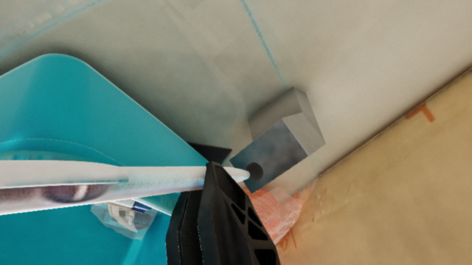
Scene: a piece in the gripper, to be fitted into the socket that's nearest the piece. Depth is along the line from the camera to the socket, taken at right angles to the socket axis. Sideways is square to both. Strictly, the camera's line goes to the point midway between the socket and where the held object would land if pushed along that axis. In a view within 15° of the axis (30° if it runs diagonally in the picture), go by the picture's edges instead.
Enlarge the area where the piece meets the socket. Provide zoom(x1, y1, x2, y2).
zoom(200, 110, 300, 210)
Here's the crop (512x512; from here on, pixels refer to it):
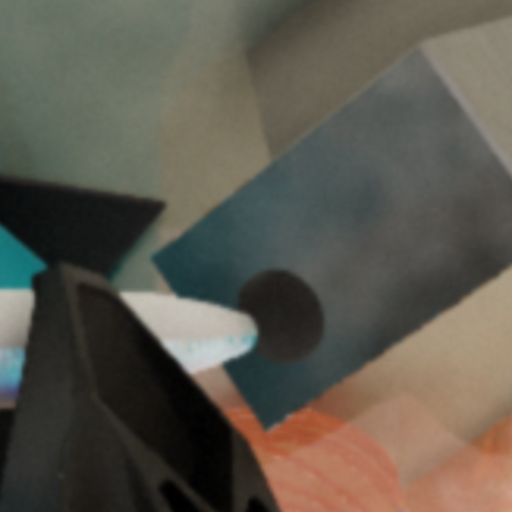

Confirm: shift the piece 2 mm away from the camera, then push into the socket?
Not yet. That move goes the wrong way. Tilt the piece's rear end 13.4 degrees down in the image, pivoting on its leading end. Move the piece 2 mm towards the camera. Then push it straight in.

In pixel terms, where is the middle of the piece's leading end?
(244, 332)

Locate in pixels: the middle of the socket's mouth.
(279, 316)

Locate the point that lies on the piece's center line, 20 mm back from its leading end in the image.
(127, 340)

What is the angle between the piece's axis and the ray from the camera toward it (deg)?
32.7

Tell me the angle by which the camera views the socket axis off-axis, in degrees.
30.2

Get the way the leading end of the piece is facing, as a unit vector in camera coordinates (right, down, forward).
[0.57, 0.08, 0.82]

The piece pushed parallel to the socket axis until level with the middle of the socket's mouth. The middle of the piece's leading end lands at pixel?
(261, 323)
